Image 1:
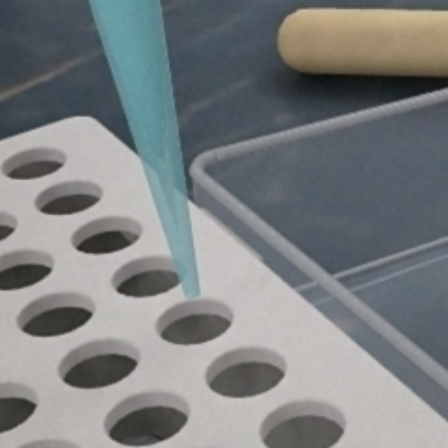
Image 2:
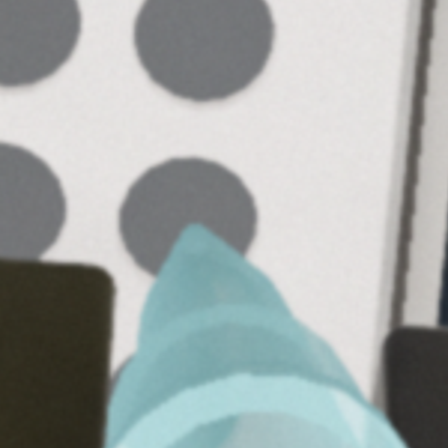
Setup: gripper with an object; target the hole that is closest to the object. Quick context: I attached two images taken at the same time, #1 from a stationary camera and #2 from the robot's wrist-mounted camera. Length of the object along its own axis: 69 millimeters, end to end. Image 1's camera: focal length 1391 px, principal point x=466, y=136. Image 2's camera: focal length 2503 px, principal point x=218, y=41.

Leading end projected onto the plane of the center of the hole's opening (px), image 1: x=196, y=318
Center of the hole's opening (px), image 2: x=188, y=226
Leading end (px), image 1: x=192, y=294
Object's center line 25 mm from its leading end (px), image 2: x=209, y=304
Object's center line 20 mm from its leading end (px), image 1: x=151, y=115
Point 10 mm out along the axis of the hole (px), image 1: x=181, y=239
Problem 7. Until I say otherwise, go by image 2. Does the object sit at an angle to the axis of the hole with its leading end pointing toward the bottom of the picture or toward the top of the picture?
Down
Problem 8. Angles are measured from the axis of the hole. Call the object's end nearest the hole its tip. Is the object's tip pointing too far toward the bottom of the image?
Yes
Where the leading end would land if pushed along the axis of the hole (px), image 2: x=194, y=225
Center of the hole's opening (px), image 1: x=194, y=320
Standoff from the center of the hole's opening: 3.1 mm
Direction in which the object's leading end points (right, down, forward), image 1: [0.12, 0.91, 0.40]
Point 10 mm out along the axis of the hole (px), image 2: x=192, y=275
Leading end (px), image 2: x=195, y=239
